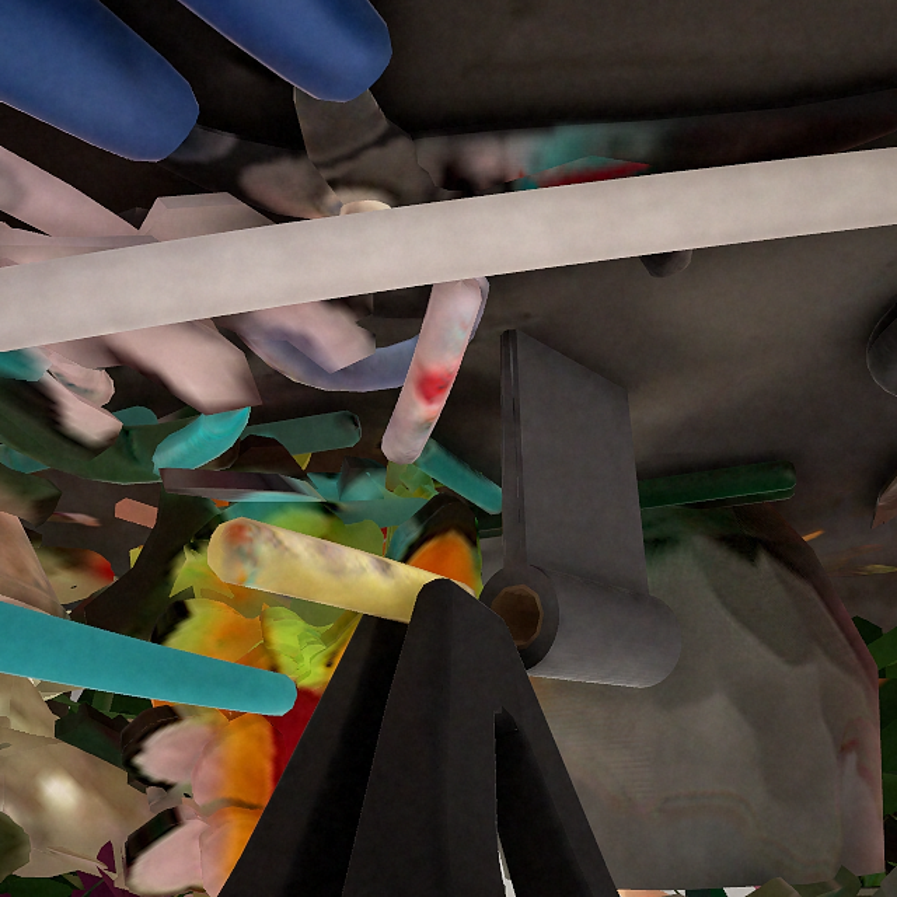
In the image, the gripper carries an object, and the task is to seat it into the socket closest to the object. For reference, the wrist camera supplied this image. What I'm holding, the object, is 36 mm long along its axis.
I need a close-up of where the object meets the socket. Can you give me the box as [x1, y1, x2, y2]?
[240, 460, 590, 810]
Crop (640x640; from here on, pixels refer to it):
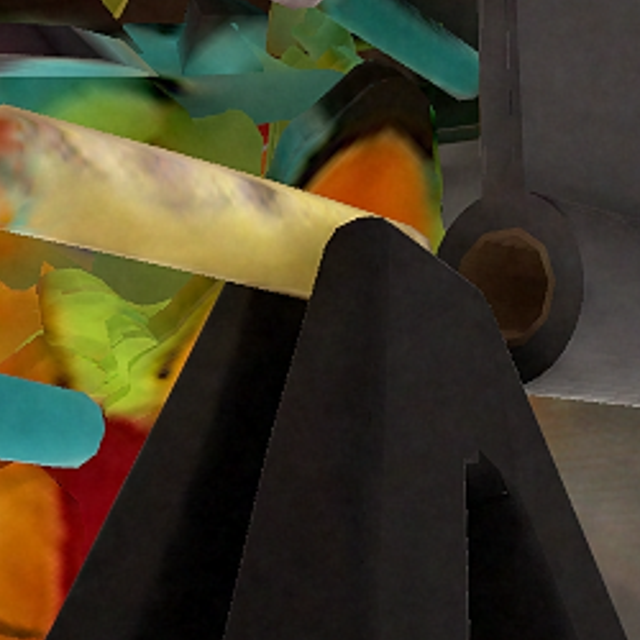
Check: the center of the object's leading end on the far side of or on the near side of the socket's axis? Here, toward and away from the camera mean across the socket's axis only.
Far side
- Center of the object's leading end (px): [416, 277]
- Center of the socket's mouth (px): [503, 288]
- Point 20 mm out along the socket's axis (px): [300, 251]
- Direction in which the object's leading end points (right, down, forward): [0.67, 0.30, 0.67]
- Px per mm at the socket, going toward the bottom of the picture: 14.6
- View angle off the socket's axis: 39 degrees
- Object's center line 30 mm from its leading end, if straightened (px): [52, 212]
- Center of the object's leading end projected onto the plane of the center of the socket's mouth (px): [481, 289]
